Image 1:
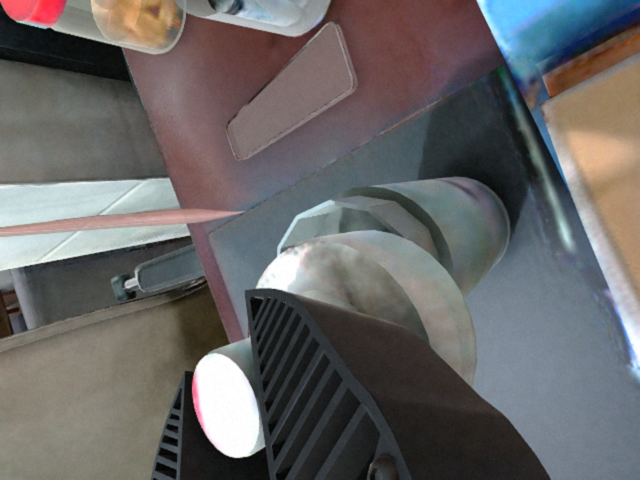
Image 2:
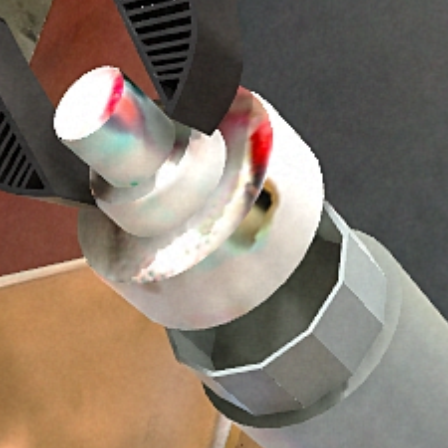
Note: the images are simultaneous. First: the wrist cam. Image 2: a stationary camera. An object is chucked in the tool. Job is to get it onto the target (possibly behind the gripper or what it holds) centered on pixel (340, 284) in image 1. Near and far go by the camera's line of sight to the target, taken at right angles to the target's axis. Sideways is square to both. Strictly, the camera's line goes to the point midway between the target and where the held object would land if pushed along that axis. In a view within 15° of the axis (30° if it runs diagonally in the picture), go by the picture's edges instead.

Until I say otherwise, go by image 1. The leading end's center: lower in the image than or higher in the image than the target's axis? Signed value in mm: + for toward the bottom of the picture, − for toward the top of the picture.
17.6

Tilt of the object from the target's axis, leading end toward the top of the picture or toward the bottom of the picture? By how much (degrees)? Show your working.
Leading end at [371, 333]
50 mm back along its center line: [242, 395]
If it were straight, that would be at [259, 420]
The difference has a component of 30.2 px toward the top of the picture
At about 5.18 px/mm, that's 30.2 / 5.18 = 5.8 mm
Its back end leans asin(5.8 / 50) = 7° that way, so its leading end points toward the bottom of the picture
So: down, 7°

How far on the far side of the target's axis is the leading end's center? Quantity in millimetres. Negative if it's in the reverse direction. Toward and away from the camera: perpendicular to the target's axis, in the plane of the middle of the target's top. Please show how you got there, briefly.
Image 1: leading end at [371, 333], target at [340, 284]
Image 2: leading end at [217, 223], target at [251, 280]
Let g be the gap along the axis, d the offset away from image 1's camera, and s the offset downward in image 1
s ≈ 17.6 mm
In image 1 it looks -1.9 mm out along the axis: 0.56 g + 0.82 d - 0.1 s = -1.9
In image 2 it looks 16.7 mm out along the axis: 0.76 g - 0.32 d + 0.57 s = 16.7
Solving: g = 6.8 mm, d = -4.8 mm
So: -4.8

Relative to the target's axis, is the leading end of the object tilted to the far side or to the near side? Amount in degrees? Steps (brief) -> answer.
If it were straight, the object would be seen about 34° from end-on
It's seen about 35° from end-on
Its back end leans 35 - 34 = 1° to the far side, so its leading end points to the near side
So: near side, 1°
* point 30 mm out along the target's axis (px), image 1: [283, 312]
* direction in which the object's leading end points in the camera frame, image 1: [0.62, -0.07, 0.78]
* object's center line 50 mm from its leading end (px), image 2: [101, 115]
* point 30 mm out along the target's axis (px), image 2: [182, 211]
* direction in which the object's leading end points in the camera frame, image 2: [0.58, 0.48, 0.66]
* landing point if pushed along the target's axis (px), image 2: [231, 238]
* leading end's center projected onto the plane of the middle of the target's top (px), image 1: [381, 325]
